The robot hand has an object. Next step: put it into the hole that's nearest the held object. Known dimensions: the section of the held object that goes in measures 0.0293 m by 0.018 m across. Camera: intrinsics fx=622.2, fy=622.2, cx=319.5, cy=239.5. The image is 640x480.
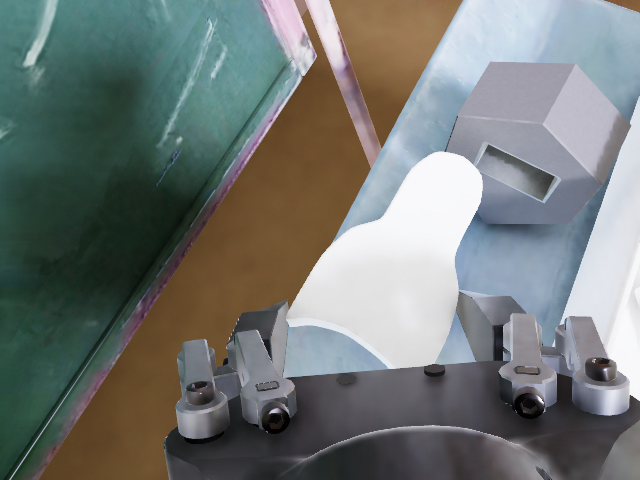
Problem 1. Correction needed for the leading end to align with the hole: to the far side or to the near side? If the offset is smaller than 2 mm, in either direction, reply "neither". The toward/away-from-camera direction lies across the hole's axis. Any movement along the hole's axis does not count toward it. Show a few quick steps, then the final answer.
Leading end at (459,164), hole at (514,172)
Gap along the axis ≈ 9.0 mm
Pushed straight in, it lands at (469,148)
Its miss has a component of 1.1 px to the near side
Scale that way ≈ 1.47 px/mm
Offset = 1.1 / 1.47 = 0.7 mm
Final answer: neither
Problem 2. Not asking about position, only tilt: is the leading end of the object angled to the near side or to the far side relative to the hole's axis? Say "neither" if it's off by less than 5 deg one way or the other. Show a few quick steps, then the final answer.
If it were straight, the object would be seen about 57° from end-on
It's seen about 65° from end-on
Its back end leans 65 - 57 = 8° to the far side, so its leading end points to the near side
Final answer: Near side
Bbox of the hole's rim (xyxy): [474, 143, 558, 201]
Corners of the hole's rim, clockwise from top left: (486,143), (558,178), (542,201), (474,167)
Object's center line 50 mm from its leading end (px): (396,271)
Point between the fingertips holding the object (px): (370,301)
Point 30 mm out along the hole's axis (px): (482,231)
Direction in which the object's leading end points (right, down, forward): [0.52, -0.83, 0.22]
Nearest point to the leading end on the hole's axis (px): (505,189)
